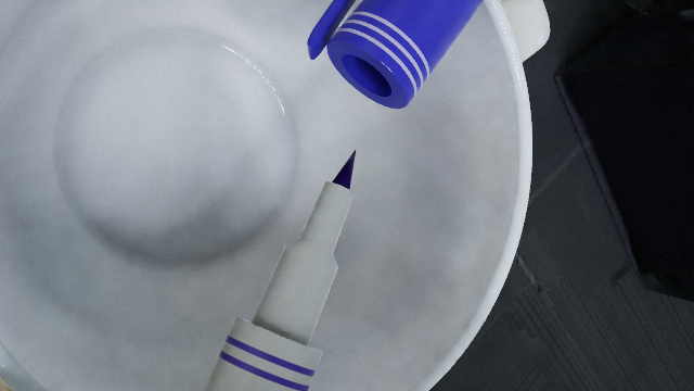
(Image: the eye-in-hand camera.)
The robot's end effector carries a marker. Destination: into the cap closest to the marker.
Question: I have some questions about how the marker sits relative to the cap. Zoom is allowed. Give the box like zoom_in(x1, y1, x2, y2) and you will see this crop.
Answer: zoom_in(230, 10, 520, 300)
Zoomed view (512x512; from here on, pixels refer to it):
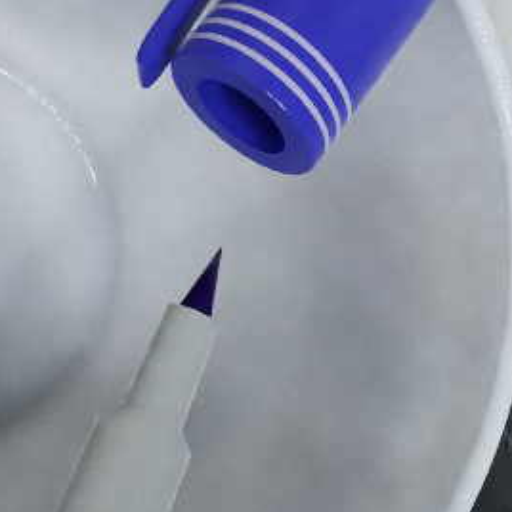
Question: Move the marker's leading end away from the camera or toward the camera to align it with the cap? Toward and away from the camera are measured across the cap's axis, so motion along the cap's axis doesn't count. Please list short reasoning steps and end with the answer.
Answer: Leading end at (222, 244), cap at (240, 116)
Gap along the axis ≈ 11.3 mm
Pushed straight in, it lands at (286, 160)
Its miss has a component of 5.7 px away from the camera
Scale that way ≈ 3.53 px/mm
Offset = 5.7 / 3.53 = 1.6 mm
Answer: Toward
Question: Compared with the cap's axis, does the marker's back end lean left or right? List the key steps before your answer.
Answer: Leading end at (222, 244)
20 mm back along its center line: (147, 426)
If it were straight, that would be at (103, 401)
The difference has a component of 50.6 px right
At about 10.21 px/mm, that's 50.6 / 10.21 = 5.0 mm
Its back end leans asin(5.0 / 20) = 14° that way, so its leading end points left
Answer: Right
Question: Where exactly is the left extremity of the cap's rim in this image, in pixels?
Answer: (197, 82)
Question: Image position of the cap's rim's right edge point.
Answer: (283, 150)
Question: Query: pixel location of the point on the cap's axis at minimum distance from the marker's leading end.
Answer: (174, 201)
